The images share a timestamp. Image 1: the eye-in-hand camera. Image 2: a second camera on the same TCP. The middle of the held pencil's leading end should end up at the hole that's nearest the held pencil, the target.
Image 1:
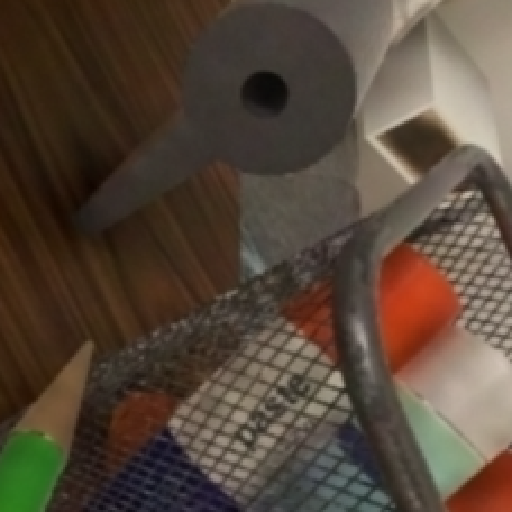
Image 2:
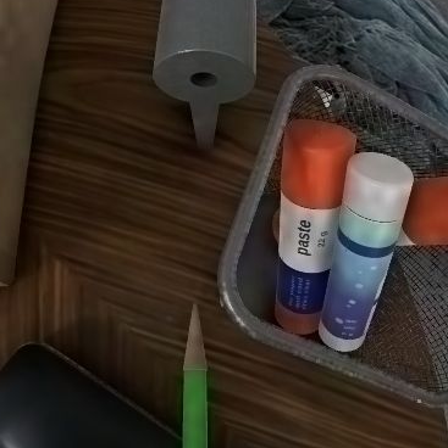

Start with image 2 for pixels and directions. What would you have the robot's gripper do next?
Tilt the held pencil's back end 4 degrees to the left and 7 degrees further from the camera, pivoting on its leading end. Move the held pencil 3 mm to the left and 4 mm nearer to the camera. Then push it straight in.
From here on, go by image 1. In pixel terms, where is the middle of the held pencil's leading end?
(90,343)
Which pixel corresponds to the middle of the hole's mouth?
(264,95)
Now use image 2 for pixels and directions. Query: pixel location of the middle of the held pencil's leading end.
(195,303)
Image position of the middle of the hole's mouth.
(204,79)
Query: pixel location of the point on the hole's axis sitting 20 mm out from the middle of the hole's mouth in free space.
(201,118)
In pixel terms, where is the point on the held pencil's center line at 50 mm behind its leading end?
(194,437)
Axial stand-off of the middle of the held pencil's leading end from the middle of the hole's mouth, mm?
96 mm
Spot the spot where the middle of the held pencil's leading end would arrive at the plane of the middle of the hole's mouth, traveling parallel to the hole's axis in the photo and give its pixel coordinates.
(209,85)
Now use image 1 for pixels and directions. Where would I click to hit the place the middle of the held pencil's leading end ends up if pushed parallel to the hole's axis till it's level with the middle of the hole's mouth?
(256,113)
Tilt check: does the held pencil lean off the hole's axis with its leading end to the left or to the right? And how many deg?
Left, 8 degrees
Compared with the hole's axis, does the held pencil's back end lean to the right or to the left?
Right
